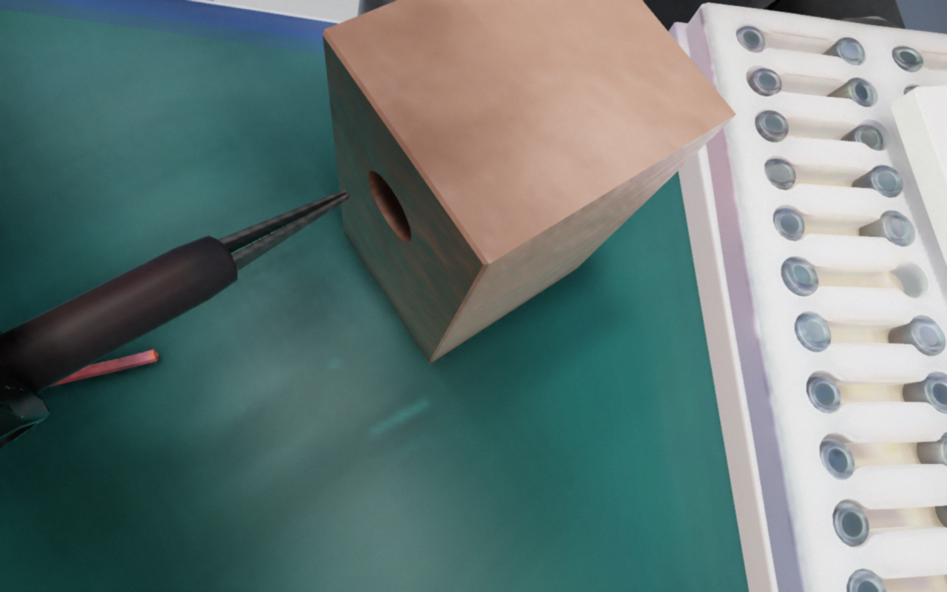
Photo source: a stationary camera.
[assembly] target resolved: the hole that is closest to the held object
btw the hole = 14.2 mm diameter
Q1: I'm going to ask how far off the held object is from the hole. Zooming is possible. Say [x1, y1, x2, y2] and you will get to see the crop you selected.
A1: [150, 20, 440, 310]
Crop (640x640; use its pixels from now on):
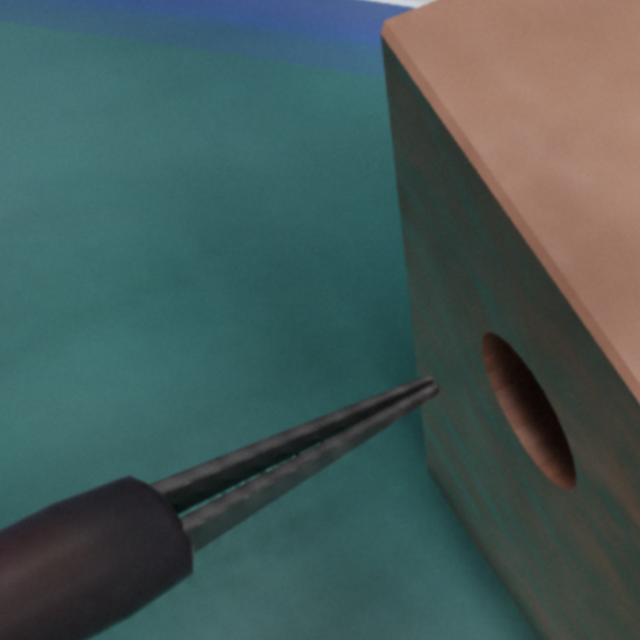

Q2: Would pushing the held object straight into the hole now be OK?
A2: Not yet. Swing the held object's rear end 9 degrees to the far side, pivoting on its leading end. Shift the held object 5.4 mm toward the bottom of the picture. Then guide it straight in.

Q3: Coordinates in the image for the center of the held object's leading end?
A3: (435, 383)

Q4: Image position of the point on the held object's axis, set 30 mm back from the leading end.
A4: (62, 576)

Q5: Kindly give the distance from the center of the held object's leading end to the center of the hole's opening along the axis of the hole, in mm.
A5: 5.8 mm

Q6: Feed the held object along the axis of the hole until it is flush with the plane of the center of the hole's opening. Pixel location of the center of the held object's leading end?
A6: (499, 350)

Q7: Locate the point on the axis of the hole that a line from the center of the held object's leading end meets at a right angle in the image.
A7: (466, 446)

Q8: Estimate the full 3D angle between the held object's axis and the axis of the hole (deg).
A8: 9 degrees
